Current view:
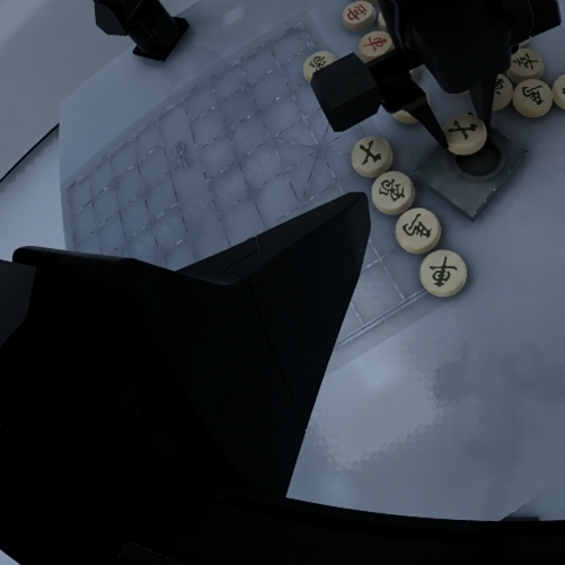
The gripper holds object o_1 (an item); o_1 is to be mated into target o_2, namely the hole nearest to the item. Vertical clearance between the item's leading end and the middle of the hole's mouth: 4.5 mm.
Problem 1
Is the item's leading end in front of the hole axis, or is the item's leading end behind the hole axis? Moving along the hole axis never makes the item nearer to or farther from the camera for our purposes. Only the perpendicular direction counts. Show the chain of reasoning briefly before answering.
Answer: Lower end at x=465, y=139, hole at x=478, y=154
Gap along the axis ≈ 4.5 mm
Pushed straight in, it lands at x=466, y=141
Its miss has a component of 14.2 px away from the viewer
Scale that way ≈ 1.05 px/mm
Offset = 14.2 / 1.05 = 13.5 mm
So: Behind

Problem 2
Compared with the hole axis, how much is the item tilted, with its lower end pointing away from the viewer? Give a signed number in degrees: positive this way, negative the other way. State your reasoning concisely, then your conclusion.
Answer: If it were straight, the item would be seen about 29° from end-on
It's seen about 41° from end-on
Its upper end leans 41 - 29 = 12° away from the viewer, so its lower end points toward the viewer
So: -12
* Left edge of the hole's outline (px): x=455, y=157
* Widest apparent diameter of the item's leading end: 42 px
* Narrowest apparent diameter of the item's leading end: 31 px
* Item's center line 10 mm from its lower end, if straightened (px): x=465, y=133
